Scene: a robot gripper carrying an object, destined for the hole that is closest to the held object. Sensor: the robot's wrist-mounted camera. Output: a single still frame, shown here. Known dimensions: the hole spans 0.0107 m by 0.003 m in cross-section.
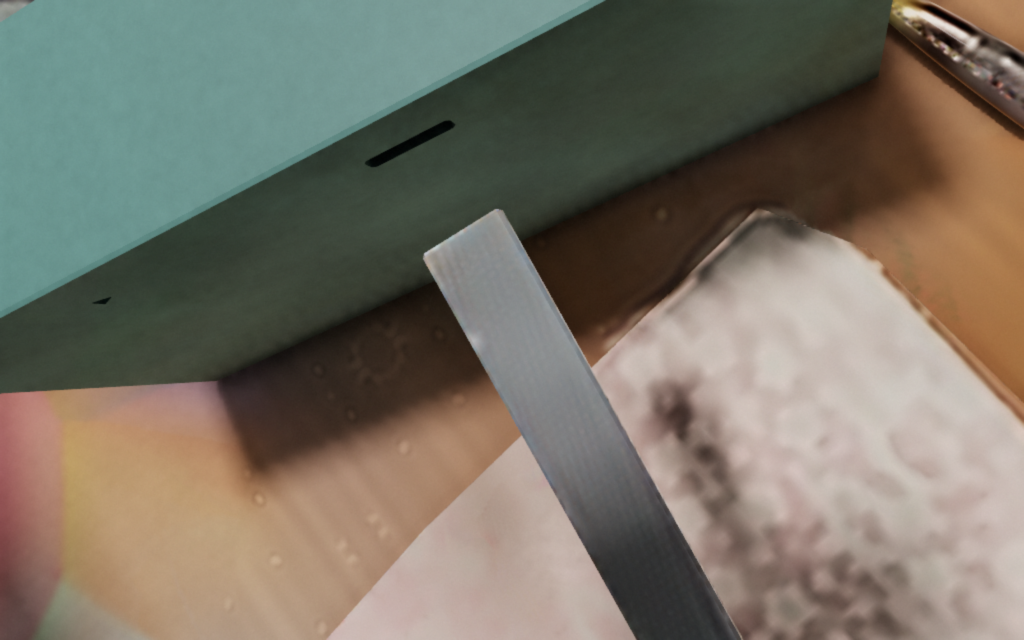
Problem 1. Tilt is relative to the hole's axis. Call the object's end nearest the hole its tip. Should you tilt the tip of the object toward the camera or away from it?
away

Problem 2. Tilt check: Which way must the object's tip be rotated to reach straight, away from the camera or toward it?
The tip must be rotated 8° away from the camera.

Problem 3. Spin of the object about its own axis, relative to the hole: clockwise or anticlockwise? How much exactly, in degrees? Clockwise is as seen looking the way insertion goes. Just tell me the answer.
Clockwise, 1°

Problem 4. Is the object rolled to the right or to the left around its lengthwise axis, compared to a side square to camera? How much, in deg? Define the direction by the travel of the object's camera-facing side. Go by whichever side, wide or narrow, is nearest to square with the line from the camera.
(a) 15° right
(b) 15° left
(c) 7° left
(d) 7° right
b

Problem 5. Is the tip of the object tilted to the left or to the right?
The tip is tilted to the left.

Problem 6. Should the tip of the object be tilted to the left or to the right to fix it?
The tip should be tilted to the right.

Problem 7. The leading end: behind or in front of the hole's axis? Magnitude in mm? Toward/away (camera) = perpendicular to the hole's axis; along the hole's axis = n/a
In front, 3.5 mm

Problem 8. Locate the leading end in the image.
x=460, y=230

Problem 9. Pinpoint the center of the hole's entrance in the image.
x=409, y=144

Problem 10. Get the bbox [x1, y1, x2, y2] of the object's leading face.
[418, 206, 502, 254]

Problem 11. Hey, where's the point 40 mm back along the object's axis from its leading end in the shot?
x=653, y=574

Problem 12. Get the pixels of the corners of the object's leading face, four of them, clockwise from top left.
x=418, y=254, x=498, y=206, x=502, y=206, x=424, y=253

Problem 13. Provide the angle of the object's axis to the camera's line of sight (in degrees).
84°

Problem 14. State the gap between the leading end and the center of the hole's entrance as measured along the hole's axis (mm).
11.7 mm

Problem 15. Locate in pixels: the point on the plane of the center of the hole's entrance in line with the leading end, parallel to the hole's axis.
x=420, y=127

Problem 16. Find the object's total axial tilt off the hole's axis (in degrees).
11°
